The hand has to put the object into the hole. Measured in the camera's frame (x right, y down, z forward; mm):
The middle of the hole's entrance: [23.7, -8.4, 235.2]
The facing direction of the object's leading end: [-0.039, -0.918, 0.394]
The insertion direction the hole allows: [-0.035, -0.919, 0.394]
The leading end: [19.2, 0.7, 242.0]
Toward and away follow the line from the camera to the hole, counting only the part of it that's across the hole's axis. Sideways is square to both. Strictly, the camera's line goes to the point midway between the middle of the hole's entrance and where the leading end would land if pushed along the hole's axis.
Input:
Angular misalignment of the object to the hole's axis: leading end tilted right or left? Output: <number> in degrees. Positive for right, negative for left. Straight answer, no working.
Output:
0
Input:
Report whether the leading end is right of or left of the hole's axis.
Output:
left
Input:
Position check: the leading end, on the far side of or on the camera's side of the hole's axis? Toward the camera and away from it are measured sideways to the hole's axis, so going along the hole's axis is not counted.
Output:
far side
